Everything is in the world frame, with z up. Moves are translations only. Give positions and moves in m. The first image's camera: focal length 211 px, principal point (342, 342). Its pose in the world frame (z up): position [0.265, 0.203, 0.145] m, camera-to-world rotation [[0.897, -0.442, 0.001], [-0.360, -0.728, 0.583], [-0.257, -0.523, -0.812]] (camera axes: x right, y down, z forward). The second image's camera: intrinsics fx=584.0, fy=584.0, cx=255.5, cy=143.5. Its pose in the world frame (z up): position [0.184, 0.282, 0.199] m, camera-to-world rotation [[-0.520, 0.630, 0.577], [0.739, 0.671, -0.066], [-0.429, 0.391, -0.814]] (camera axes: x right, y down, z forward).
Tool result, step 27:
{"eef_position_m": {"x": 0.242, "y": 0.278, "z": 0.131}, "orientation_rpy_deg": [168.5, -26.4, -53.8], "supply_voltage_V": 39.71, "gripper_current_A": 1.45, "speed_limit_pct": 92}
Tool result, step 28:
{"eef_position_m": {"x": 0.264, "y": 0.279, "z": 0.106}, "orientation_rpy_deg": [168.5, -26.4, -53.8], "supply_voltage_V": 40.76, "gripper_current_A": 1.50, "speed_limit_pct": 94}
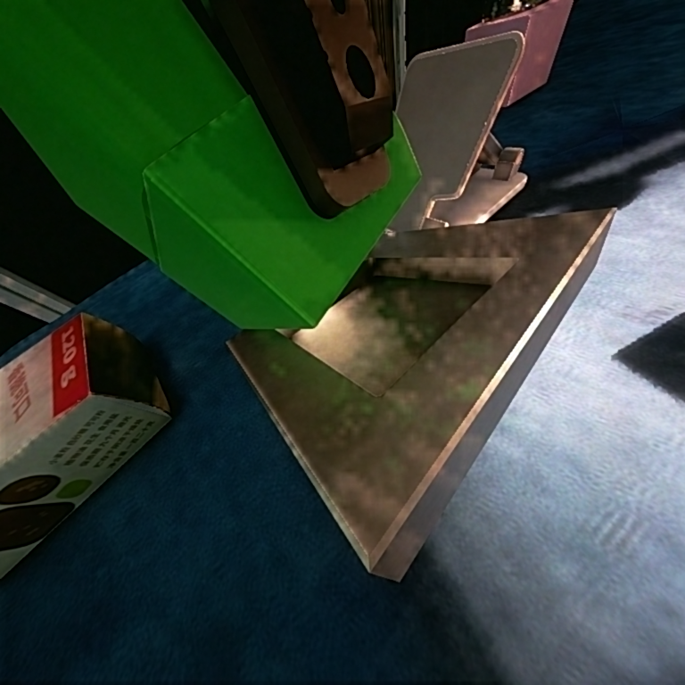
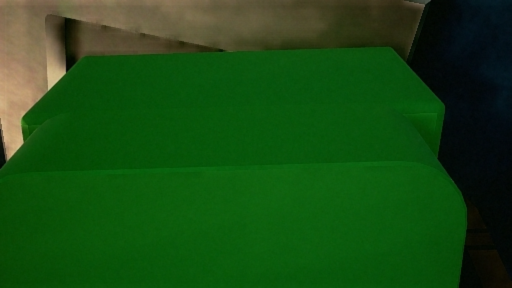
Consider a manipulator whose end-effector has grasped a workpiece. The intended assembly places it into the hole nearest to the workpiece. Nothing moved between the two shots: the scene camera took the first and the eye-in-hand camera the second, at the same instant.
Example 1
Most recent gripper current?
1.50 A

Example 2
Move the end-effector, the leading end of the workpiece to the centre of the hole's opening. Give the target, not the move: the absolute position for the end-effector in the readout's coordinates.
{"x": 0.278, "y": 0.260, "z": 0.096}

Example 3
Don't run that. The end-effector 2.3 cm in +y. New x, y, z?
{"x": 0.264, "y": 0.302, "z": 0.106}

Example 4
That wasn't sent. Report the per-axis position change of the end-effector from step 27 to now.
{"x": 0.022, "y": 0.001, "z": -0.025}
